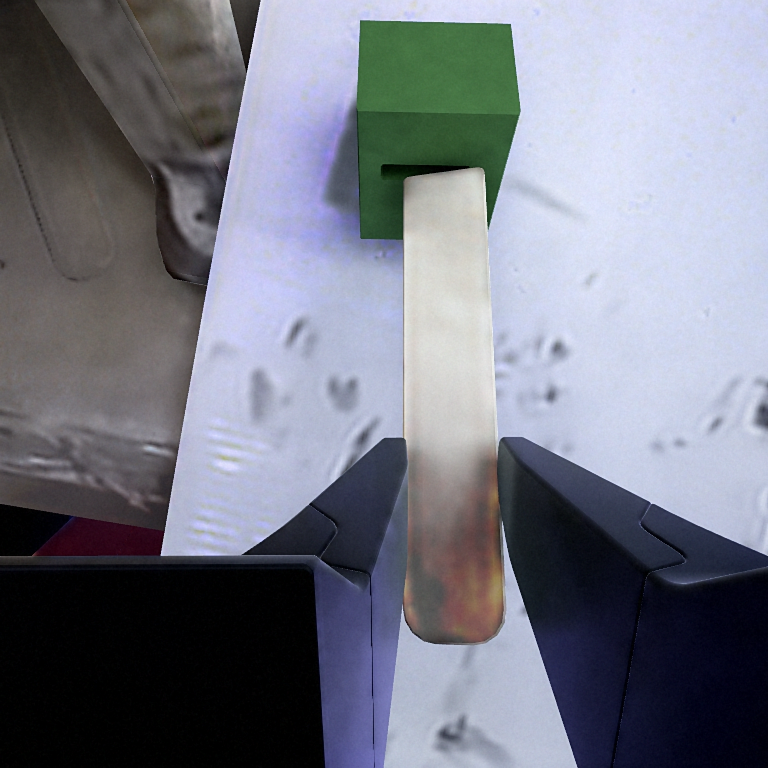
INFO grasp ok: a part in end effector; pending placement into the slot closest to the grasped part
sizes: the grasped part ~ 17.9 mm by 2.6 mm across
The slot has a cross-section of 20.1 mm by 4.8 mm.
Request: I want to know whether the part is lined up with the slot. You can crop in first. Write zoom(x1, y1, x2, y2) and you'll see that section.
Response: zoom(210, 90, 600, 480)
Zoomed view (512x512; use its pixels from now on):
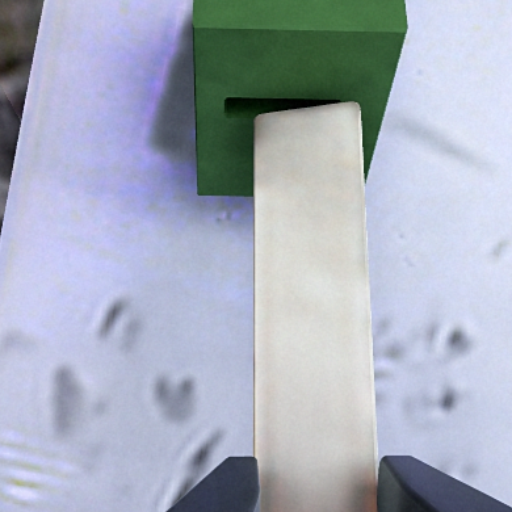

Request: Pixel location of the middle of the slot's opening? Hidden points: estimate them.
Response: (282, 108)

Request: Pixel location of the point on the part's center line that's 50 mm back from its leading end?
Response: (313, 392)

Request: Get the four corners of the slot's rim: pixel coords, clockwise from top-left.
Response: (224, 97), (342, 99), (338, 119), (223, 117)

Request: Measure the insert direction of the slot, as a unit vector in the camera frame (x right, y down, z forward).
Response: [0.01, -0.91, 0.41]

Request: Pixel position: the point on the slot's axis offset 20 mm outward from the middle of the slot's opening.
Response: (284, 203)

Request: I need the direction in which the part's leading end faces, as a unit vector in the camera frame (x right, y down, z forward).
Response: [0.01, -0.95, 0.32]

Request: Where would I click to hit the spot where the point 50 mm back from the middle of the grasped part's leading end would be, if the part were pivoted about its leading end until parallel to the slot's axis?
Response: (316, 380)

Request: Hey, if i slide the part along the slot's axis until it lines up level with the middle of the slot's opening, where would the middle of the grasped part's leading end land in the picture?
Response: (306, 98)

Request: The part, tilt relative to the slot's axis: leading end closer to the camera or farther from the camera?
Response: closer

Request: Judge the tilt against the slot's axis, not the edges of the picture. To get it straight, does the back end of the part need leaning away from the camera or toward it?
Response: Toward the camera

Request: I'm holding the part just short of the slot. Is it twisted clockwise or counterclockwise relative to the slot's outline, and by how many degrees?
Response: Counterclockwise, 14.0 degrees.

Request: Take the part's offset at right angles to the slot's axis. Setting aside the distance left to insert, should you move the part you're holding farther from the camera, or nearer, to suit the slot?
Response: Farther

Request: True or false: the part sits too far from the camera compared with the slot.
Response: False

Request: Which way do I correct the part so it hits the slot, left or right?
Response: left

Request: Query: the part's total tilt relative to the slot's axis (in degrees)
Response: 5.6°
